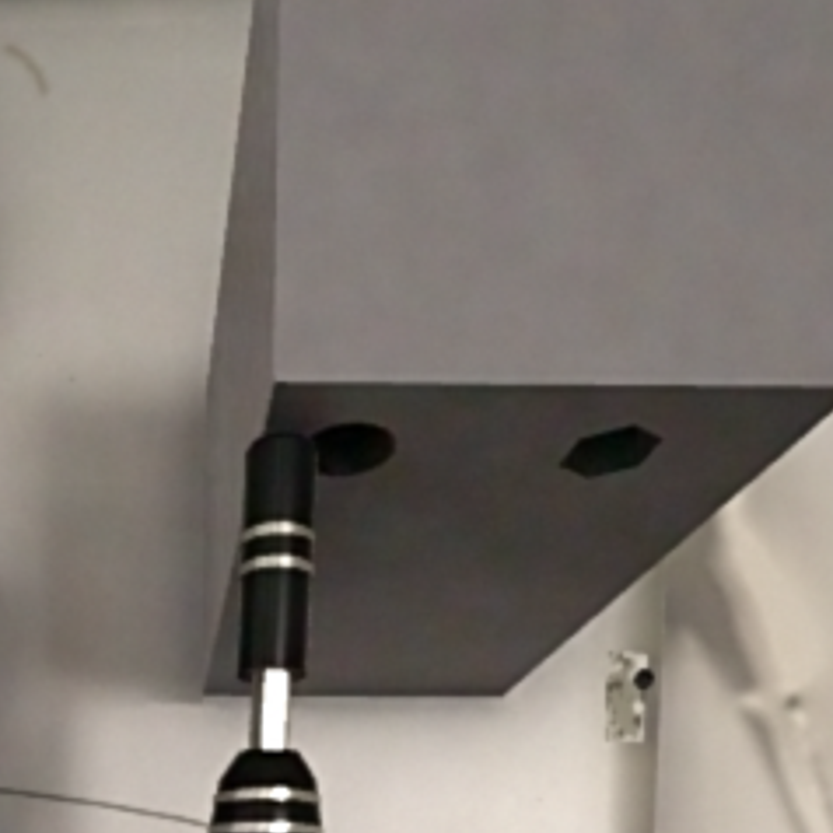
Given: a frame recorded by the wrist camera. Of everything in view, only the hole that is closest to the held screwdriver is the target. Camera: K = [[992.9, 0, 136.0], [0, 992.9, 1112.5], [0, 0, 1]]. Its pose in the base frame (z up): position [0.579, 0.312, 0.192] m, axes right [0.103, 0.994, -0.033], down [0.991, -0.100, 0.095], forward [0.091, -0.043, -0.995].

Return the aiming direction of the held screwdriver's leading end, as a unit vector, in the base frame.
[-0.99, 0.13, 0.08]
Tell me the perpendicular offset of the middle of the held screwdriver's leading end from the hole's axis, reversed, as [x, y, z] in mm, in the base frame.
[0.7, 6.5, -3.4]
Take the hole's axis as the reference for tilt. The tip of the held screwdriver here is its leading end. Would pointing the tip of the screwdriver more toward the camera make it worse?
Yes
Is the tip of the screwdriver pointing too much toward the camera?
Yes
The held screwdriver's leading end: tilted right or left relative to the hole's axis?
right
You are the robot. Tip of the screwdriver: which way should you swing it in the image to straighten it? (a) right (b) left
b
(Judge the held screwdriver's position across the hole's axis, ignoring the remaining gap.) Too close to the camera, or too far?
Too close.
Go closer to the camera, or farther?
Farther.
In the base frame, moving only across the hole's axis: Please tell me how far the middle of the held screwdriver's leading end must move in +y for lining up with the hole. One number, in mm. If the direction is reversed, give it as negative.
7
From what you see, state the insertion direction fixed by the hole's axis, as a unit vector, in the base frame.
[-0.99, 0.11, 0.00]
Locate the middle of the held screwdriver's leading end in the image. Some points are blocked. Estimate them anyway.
(281, 448)
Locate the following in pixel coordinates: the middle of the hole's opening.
(347, 450)
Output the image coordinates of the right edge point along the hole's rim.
(393, 446)
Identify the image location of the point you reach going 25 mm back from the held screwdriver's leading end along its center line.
(269, 737)
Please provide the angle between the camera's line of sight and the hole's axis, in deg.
62.2 degrees
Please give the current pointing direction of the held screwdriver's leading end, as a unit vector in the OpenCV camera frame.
[0.02, -0.98, -0.17]
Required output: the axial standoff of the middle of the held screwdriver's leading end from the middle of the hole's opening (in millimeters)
2 mm
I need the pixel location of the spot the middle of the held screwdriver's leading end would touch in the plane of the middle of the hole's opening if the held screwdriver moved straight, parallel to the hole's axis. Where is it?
(281, 430)
